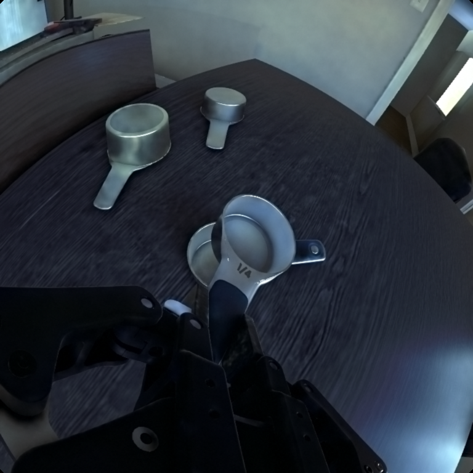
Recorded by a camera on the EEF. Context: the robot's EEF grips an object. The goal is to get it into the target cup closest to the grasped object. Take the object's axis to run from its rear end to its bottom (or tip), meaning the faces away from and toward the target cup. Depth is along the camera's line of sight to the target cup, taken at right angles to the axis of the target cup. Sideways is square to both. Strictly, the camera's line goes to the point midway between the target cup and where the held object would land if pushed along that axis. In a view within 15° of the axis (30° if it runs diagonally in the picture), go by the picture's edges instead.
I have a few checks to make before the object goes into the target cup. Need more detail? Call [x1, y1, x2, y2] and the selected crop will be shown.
[150, 180, 330, 360]
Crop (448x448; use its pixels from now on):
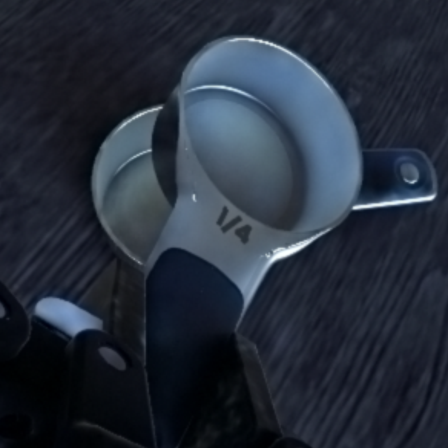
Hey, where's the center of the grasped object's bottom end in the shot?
(232, 164)
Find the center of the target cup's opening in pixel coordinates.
(187, 184)
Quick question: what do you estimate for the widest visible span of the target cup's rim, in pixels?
181 px
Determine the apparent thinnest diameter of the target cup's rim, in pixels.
163 px
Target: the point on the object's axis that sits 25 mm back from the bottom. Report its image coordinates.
(280, 128)
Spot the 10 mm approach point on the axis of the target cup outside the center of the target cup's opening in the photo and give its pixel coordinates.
(192, 172)
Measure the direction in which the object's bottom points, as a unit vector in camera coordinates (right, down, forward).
[-0.49, 0.41, 0.77]
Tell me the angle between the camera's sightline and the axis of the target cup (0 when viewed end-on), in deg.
25 degrees
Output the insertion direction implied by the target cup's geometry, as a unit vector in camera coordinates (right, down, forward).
[-0.22, 0.46, 0.86]
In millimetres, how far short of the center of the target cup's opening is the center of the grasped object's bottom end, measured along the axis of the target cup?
28 mm
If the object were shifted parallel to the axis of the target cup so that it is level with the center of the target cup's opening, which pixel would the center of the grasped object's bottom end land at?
(212, 197)
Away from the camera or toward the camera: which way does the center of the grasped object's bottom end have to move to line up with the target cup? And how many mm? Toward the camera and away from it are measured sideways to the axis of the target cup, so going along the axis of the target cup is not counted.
0 mm
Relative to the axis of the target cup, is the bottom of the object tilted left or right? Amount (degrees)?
left, 15 degrees
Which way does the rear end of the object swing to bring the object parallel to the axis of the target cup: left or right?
left
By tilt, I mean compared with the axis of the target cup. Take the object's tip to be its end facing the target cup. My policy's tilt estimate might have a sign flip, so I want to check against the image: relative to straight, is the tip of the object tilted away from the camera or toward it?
The tip is tilted toward the camera.
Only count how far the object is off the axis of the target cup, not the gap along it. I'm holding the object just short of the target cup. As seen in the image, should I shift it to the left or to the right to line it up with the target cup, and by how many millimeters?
To the left, 10 mm
